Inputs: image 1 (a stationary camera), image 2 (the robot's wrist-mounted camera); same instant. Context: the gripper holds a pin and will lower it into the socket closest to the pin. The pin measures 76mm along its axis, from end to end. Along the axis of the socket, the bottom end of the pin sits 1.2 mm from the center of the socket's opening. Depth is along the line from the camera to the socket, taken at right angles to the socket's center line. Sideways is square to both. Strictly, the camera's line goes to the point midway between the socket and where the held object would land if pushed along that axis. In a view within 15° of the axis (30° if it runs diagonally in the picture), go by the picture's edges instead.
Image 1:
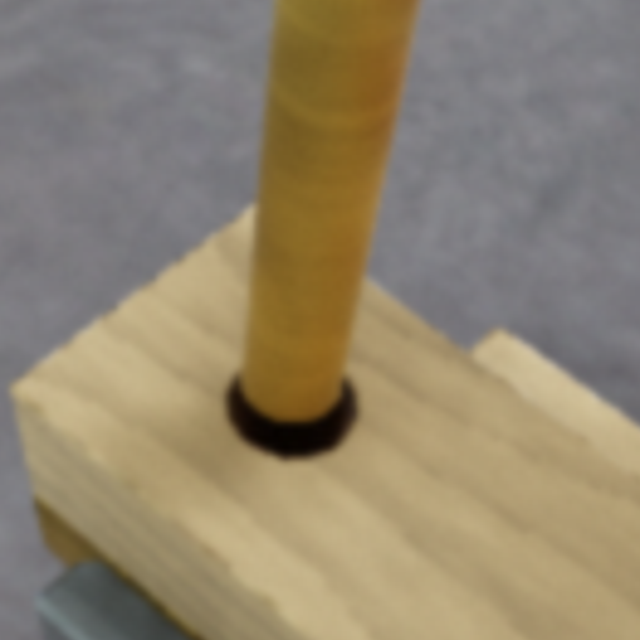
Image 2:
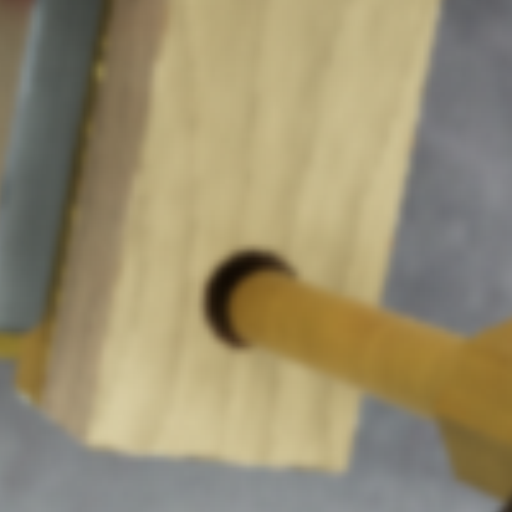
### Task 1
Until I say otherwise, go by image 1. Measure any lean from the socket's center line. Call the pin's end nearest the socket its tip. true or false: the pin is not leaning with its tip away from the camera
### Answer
false
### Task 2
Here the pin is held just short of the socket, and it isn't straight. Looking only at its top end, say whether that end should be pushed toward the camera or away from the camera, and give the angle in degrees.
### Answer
Away from the camera, 2°
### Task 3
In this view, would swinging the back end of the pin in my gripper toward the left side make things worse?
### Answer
No
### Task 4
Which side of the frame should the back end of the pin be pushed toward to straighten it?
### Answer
Left
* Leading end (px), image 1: [289, 392]
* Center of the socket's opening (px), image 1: [292, 404]
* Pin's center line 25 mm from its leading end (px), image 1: [335, 83]
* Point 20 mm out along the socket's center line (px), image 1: [312, 165]
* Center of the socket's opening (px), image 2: [252, 300]
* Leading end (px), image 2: [259, 306]
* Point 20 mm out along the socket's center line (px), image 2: [355, 356]
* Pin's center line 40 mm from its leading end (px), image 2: [500, 399]
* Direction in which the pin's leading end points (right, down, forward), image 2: [-0.54, -0.18, 0.82]
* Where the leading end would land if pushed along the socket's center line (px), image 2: [253, 303]
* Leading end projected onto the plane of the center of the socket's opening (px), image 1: [288, 403]
